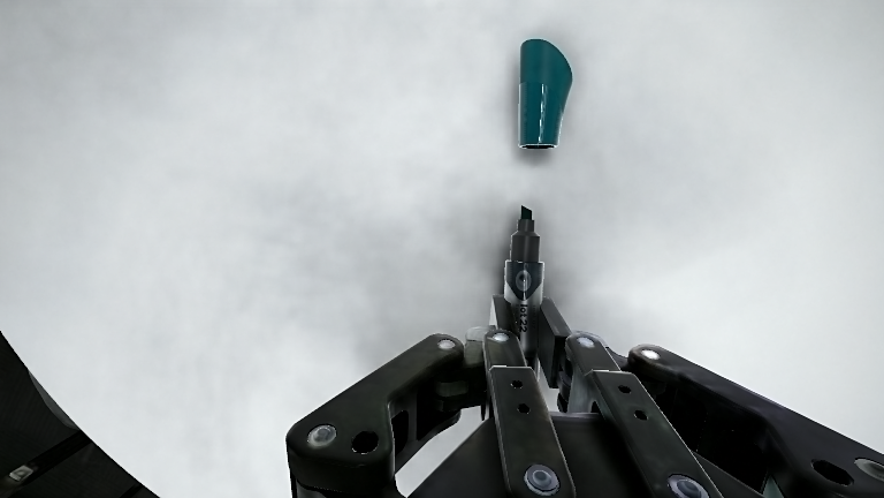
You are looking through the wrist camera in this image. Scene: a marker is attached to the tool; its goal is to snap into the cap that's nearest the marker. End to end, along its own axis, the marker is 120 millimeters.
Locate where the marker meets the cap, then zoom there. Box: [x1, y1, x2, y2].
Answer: [440, 110, 620, 290]
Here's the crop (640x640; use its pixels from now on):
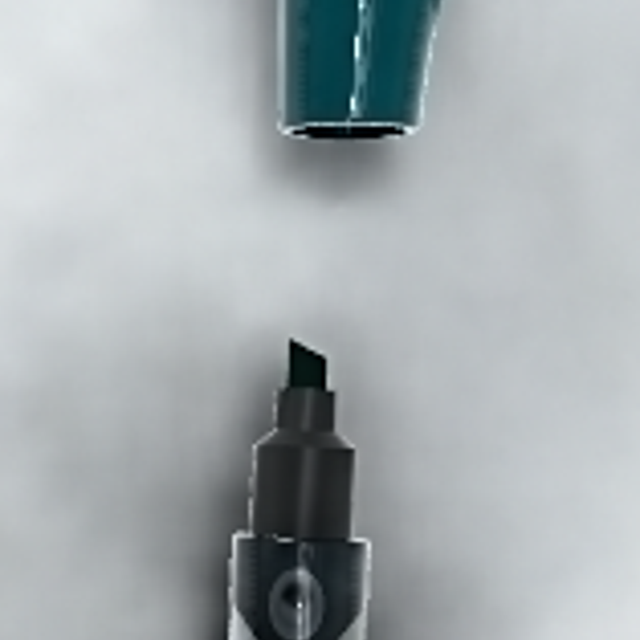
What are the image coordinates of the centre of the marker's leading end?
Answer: [301, 340]
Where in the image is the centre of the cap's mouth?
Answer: [348, 131]
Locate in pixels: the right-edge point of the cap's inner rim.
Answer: [408, 131]
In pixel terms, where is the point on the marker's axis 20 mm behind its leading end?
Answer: [295, 502]
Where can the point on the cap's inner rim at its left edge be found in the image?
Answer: [290, 132]
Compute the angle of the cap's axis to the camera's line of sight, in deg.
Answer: 83
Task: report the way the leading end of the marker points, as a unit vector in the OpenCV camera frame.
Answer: [0.04, -1.00, -0.02]
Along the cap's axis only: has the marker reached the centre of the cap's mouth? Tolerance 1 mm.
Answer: no
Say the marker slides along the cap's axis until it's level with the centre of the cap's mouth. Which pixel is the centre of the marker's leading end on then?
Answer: [313, 130]
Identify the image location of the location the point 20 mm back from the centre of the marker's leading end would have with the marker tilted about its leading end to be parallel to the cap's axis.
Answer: [292, 500]
